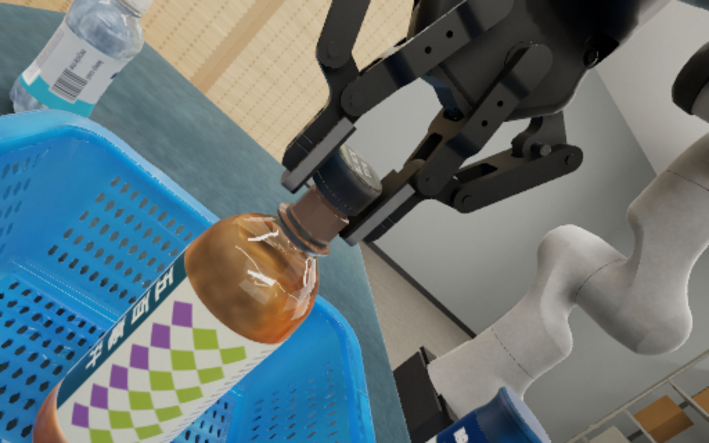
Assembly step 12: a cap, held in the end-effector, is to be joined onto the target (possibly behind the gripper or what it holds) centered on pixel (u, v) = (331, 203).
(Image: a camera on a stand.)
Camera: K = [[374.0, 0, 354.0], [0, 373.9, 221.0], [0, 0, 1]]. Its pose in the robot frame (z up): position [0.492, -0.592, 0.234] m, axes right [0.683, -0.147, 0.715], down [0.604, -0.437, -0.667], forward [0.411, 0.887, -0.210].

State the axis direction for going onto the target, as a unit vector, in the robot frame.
[0.00, 0.00, -1.00]

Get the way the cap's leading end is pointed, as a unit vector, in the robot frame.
[0.01, 0.18, -0.98]

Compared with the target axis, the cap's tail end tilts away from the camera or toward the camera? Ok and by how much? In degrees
10° toward

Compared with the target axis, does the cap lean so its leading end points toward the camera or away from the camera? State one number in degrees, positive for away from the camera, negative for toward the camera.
10

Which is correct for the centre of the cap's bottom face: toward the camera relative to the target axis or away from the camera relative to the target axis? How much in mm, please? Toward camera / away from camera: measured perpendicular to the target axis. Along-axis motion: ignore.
Can't tell exactly from this view: somewhere between 3 mm toward and 9 mm away. A closer look or another angle would help.

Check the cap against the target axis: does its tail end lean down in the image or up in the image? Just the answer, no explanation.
down

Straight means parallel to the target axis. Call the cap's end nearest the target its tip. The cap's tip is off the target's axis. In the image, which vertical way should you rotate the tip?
Down

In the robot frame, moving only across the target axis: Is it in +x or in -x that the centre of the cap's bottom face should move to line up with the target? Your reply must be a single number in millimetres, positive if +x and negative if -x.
4

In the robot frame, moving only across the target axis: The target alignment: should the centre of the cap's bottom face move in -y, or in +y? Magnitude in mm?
0 mm

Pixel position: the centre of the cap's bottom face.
(334, 189)

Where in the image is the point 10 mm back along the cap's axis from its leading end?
(350, 175)

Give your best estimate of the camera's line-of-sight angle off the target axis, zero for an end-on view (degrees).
77

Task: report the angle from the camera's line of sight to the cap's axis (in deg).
69

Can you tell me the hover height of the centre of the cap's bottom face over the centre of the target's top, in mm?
6

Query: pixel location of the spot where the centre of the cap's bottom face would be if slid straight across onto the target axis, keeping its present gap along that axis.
(340, 194)

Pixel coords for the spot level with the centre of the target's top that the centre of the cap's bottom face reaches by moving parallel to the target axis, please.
(325, 198)
